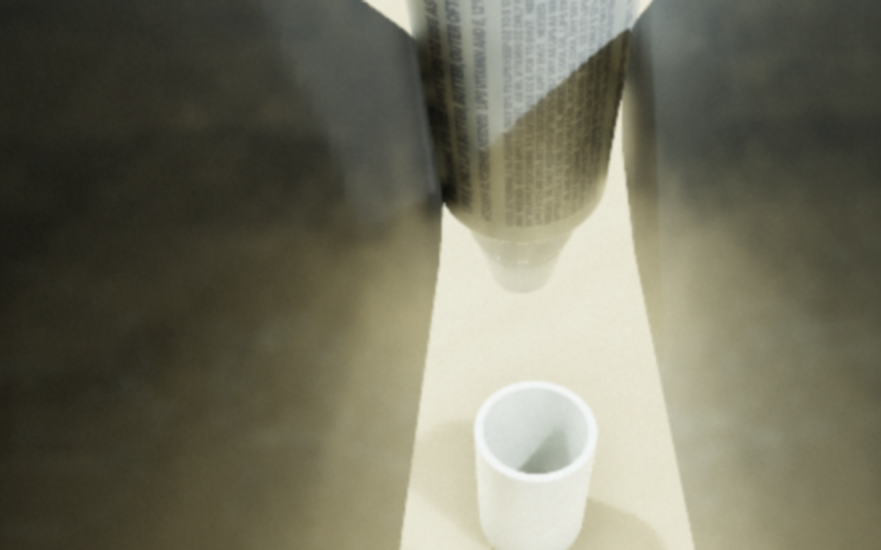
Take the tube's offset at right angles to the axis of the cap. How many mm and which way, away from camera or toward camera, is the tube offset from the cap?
3.0 mm toward the camera.

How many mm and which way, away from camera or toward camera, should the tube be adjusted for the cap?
3.0 mm away from the camera.

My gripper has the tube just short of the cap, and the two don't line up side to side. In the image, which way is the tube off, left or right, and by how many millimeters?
Left, 2.7 mm

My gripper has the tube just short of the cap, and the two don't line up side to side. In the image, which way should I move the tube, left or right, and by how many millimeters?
Right, 2.7 mm

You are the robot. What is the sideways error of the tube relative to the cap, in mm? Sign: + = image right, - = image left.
-2.7 mm

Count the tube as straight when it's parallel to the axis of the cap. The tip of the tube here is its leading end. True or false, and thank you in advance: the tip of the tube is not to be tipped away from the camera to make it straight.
True
